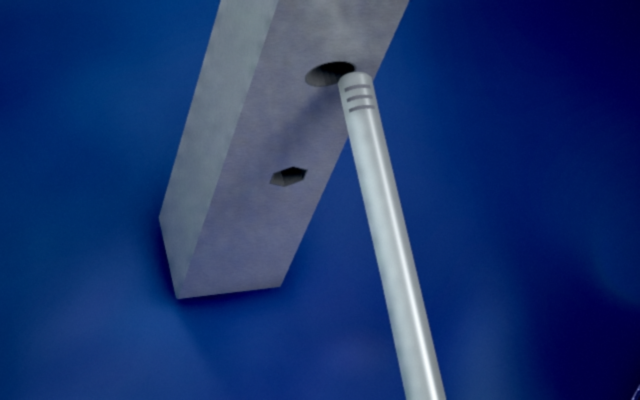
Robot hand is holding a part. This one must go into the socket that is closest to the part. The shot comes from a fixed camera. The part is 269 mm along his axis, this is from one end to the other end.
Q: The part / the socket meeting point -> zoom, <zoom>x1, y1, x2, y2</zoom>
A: <zoom>230, 0, 440, 210</zoom>
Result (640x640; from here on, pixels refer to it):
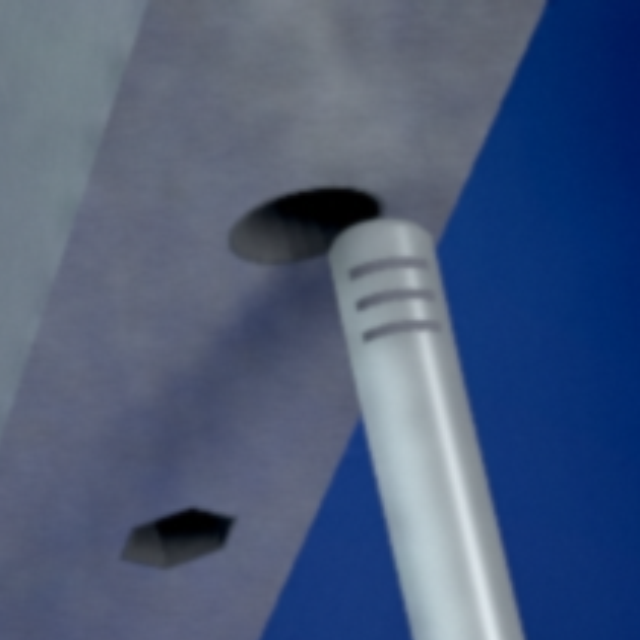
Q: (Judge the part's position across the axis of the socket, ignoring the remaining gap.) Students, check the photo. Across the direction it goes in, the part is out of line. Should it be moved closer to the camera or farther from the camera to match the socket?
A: Farther
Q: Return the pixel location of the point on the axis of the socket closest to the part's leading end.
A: (316, 256)
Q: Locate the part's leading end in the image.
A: (377, 234)
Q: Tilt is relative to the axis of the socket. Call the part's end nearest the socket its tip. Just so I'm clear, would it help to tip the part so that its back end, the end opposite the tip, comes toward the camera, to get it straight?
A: Yes
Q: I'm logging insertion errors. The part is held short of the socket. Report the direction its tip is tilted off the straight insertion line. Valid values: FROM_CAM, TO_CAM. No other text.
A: TO_CAM
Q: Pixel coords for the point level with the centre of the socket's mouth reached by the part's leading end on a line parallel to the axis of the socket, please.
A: (367, 201)
